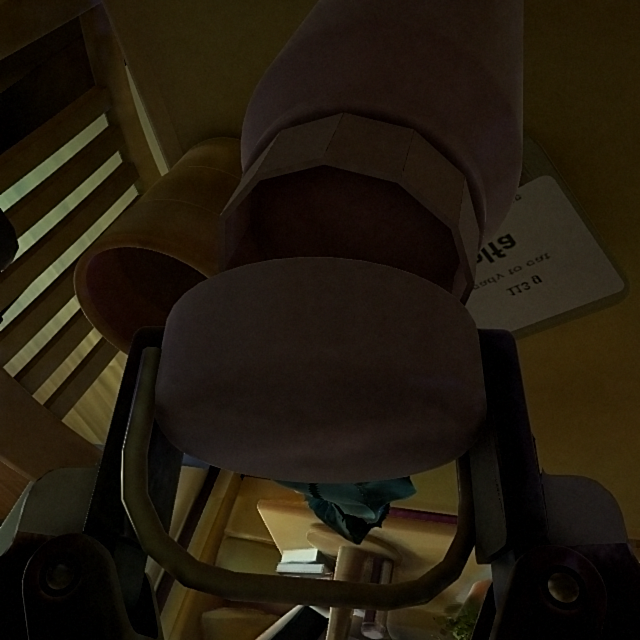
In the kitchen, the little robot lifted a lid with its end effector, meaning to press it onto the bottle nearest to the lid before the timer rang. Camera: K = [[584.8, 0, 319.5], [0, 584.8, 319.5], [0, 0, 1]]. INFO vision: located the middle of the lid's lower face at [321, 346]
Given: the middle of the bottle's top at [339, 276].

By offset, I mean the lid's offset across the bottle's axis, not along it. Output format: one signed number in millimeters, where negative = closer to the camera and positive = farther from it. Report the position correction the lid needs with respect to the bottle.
-6.6
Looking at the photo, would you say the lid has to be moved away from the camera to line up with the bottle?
No
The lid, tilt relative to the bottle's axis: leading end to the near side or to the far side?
Near side
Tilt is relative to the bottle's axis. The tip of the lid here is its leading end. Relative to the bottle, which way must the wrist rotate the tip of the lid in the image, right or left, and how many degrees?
Right, 14 degrees
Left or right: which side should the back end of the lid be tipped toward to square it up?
Left
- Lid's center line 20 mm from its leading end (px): [318, 445]
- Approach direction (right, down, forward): [0.24, -0.69, 0.68]
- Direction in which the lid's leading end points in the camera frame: [0.03, -0.86, 0.51]
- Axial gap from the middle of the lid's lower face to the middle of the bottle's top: 0.0137 m
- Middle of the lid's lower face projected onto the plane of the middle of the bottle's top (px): [336, 299]
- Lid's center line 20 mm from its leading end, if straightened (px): [293, 430]
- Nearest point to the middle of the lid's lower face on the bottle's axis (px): [323, 323]
